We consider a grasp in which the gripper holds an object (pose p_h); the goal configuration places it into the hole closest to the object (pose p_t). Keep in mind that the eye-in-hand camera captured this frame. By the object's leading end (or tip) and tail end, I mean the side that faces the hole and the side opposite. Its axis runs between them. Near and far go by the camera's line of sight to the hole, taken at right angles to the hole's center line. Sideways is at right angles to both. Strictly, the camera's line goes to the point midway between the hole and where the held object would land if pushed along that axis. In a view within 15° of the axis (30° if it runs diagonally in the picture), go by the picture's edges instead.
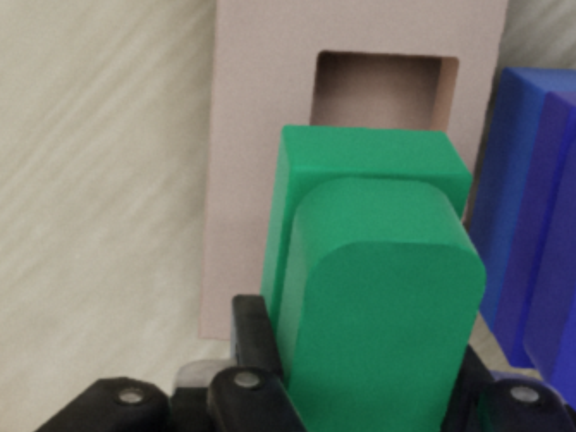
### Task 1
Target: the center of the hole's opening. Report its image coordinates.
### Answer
(369, 184)
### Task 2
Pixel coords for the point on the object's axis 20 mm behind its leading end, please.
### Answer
(352, 322)
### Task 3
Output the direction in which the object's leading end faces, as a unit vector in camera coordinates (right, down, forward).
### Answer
[0.05, -0.57, 0.82]
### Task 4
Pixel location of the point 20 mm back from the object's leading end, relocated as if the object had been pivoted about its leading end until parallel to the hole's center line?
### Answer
(346, 306)
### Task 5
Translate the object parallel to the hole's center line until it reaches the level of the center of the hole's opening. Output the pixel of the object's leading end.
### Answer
(325, 204)
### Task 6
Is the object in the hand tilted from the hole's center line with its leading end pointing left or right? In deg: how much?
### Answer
Left, 1 deg
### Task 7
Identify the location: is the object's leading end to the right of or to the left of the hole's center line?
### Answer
Left
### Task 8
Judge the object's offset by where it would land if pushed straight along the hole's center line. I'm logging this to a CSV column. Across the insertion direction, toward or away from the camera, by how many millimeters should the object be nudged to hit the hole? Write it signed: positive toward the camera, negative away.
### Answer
2
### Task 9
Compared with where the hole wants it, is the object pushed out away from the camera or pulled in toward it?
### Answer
Pushed out
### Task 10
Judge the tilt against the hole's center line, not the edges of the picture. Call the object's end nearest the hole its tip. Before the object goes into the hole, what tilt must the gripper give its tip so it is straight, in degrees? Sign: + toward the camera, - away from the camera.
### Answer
-11°
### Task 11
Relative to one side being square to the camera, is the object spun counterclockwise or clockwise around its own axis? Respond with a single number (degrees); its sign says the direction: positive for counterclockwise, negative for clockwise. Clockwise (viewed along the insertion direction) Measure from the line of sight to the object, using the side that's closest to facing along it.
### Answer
-21
